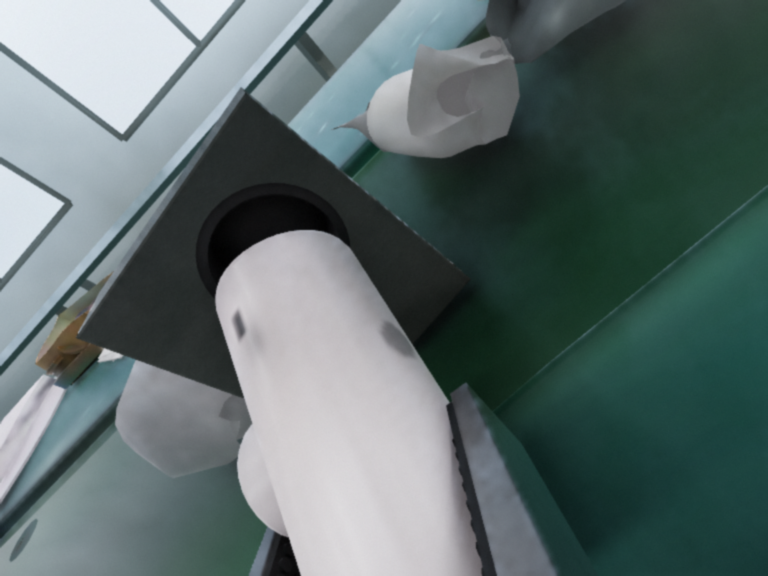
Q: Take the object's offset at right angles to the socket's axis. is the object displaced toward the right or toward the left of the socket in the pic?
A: toward the right

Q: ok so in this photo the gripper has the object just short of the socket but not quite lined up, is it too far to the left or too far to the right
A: too far to the right

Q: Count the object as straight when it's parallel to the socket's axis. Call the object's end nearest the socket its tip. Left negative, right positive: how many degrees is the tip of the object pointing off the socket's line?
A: -7°

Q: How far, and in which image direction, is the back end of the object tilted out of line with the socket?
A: 7° to the right

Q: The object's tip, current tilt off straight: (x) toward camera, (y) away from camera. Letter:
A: x

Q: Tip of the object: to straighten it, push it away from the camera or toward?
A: Away
